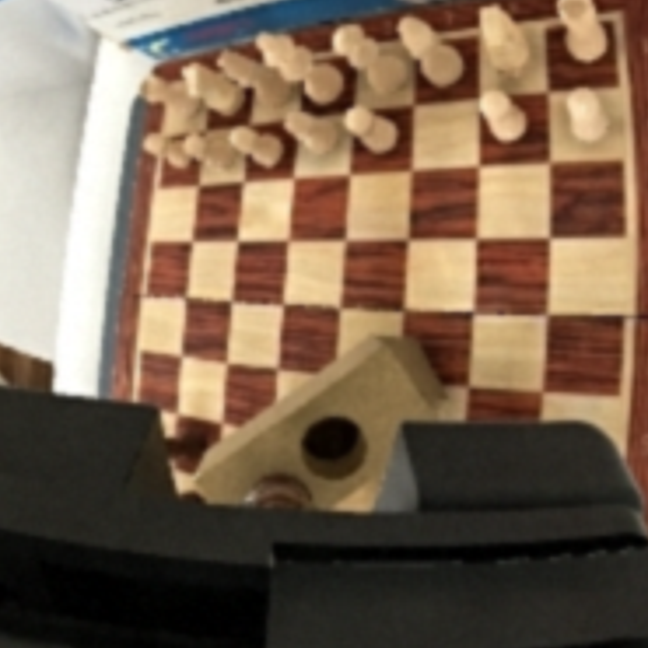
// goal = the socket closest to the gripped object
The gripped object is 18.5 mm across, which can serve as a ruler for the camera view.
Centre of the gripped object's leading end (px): (279, 502)
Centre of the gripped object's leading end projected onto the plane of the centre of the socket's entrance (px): (280, 489)
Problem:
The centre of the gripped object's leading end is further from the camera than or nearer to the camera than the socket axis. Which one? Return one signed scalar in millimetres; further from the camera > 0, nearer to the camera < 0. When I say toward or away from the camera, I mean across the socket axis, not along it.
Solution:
10.8
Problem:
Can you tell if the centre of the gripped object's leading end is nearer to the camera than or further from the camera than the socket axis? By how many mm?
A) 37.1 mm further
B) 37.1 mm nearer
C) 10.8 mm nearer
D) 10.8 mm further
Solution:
D
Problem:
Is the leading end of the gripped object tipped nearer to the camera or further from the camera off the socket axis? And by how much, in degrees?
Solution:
Can't tell exactly from this view: somewhere between 43° nearer and 8° further. I'd look again from closer, or from another side.
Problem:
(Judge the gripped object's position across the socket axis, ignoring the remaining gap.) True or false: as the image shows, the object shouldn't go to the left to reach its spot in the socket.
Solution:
True
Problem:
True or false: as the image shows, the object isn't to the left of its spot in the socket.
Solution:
False
